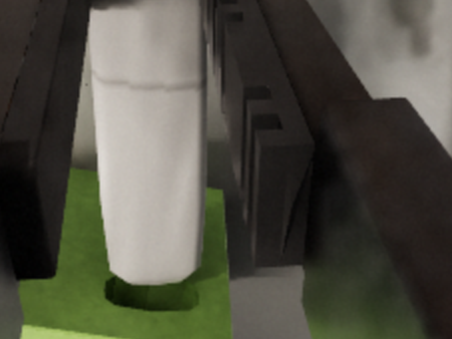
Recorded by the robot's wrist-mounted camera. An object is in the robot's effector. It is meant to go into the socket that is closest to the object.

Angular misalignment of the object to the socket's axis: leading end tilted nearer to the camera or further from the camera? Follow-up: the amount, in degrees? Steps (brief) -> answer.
If it were straight, the object would be seen about 48° from end-on
It's seen about 34° from end-on
Its tail end leans 48 - 34 = 14° nearer to the camera, so its leading end points further from the camera
=> 14 degrees further
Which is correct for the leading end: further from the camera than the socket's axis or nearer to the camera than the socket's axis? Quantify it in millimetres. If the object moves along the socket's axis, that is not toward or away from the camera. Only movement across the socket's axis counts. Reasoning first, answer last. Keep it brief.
Leading end at (155, 276), socket at (151, 292)
Gap along the axis ≈ 3.0 mm
Pushed straight in, it lands at (153, 286)
Its miss has a component of 6.5 px further from the camera
Scale that way ≈ 3.28 px/mm
Offset = 6.5 / 3.28 = 2.0 mm
=> 2.0 mm further
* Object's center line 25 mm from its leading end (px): (154, 200)
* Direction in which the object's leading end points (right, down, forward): [0.00, 0.78, 0.63]
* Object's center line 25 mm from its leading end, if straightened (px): (172, 181)
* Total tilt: 15 degrees
